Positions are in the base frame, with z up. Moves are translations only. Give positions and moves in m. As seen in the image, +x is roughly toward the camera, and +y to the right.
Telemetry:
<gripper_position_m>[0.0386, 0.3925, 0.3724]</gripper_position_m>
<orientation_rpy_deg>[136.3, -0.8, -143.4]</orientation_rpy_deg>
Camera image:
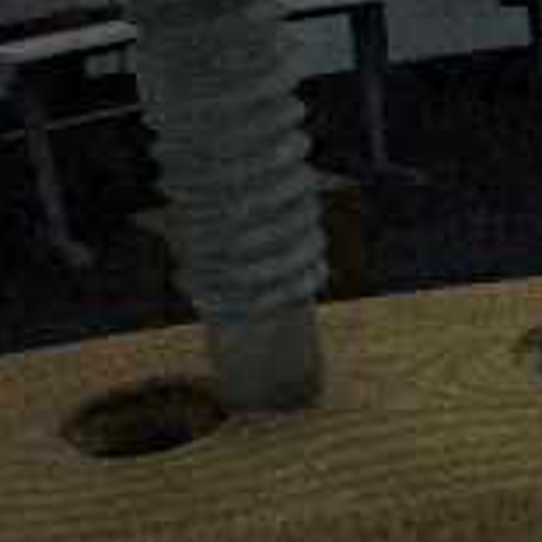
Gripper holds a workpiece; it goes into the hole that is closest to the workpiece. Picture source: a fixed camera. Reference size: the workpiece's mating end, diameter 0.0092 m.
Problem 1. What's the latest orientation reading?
[136.3, -0.8, -143.4]

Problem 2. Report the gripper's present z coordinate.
0.3724
